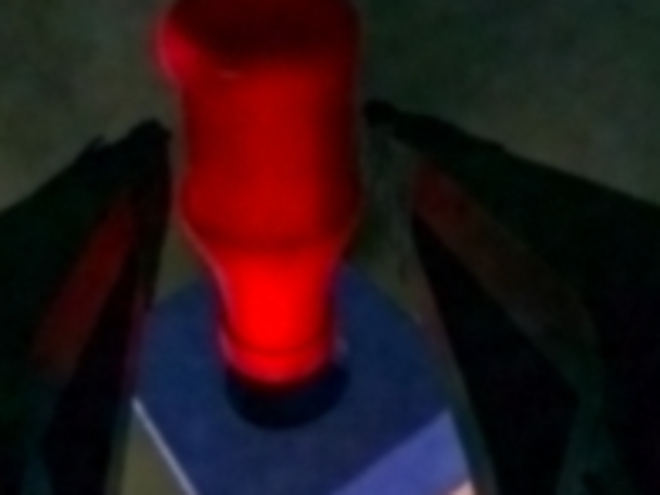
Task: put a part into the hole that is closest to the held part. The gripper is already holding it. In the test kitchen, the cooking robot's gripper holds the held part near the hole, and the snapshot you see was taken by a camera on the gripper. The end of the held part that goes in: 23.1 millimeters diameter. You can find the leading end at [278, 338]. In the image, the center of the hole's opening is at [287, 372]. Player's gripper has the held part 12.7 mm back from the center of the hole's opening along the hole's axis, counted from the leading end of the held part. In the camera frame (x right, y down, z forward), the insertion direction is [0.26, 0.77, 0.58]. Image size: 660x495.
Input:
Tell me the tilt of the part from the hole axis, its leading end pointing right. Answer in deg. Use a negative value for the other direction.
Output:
-11
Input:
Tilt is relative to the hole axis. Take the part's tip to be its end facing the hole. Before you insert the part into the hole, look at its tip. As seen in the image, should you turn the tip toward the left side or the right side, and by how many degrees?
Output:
The right side, 11 degrees
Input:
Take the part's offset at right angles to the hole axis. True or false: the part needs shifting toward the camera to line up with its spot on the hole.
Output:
False
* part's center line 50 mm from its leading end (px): [267, 142]
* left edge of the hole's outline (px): [225, 396]
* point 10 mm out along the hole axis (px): [276, 342]
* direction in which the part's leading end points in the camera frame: [0.06, 0.80, 0.60]
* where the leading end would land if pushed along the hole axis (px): [292, 377]
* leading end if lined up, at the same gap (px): [272, 334]
